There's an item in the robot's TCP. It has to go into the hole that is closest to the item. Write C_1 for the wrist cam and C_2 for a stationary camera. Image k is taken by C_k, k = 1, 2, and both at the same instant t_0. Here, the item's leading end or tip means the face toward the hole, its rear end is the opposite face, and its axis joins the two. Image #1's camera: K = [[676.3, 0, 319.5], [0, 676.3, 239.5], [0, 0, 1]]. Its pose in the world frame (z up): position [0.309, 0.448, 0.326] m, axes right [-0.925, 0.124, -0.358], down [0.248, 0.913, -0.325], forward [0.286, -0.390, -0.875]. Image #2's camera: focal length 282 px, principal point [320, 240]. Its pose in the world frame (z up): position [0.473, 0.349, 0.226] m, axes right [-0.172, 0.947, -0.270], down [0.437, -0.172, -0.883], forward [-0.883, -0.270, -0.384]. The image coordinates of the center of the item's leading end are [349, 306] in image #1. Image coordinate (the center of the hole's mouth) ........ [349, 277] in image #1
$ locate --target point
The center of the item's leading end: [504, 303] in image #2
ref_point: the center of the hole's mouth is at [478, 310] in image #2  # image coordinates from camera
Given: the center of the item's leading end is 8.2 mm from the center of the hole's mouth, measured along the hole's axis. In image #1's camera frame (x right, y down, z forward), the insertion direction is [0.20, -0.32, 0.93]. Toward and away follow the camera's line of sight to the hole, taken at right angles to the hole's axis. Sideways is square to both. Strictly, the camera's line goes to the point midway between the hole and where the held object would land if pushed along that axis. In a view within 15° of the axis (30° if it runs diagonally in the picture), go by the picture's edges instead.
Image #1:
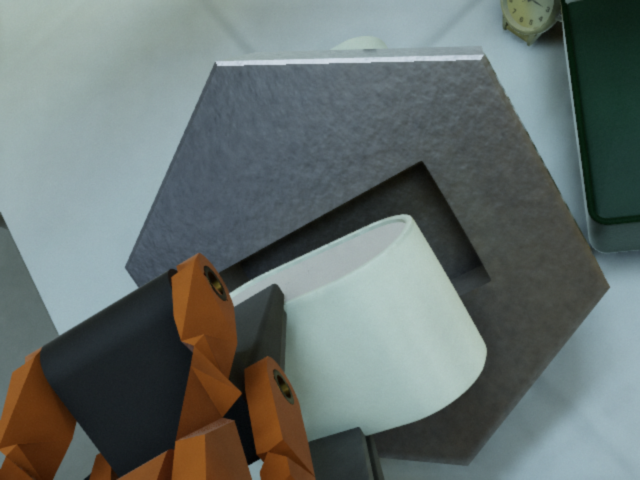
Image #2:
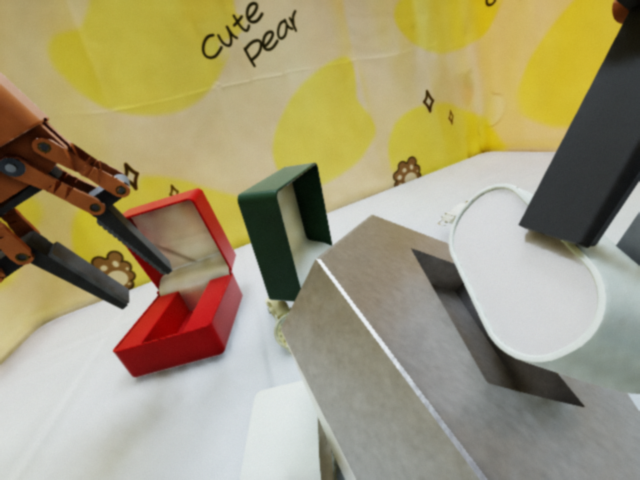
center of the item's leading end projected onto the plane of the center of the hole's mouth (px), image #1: [353, 295]
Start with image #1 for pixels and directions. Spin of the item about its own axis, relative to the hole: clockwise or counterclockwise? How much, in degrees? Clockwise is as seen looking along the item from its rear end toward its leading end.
1.0 degrees clockwise
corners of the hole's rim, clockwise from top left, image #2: [410, 247], [473, 270], [586, 408], [487, 383]
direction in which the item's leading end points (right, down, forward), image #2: [-0.40, 0.70, 0.59]
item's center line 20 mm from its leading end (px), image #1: [329, 340]
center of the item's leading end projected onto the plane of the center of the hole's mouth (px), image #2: [491, 316]
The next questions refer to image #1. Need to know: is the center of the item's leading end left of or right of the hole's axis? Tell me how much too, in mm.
3 mm right
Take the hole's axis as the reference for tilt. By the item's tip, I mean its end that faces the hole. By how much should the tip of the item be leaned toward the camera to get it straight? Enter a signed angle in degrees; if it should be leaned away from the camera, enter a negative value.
-7.7°
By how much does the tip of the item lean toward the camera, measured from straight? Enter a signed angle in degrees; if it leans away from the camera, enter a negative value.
7.7°
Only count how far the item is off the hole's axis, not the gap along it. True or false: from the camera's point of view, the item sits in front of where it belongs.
False
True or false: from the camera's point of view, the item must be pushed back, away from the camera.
False
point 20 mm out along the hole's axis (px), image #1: [338, 303]
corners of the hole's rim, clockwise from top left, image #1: [217, 273], [422, 159], [493, 281], [286, 378]
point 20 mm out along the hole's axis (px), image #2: [510, 276]
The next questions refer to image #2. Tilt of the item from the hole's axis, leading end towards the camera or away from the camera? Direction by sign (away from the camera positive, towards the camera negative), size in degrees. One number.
5.1
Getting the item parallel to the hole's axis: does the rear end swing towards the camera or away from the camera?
away
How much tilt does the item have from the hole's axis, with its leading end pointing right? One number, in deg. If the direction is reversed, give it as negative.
-7.6
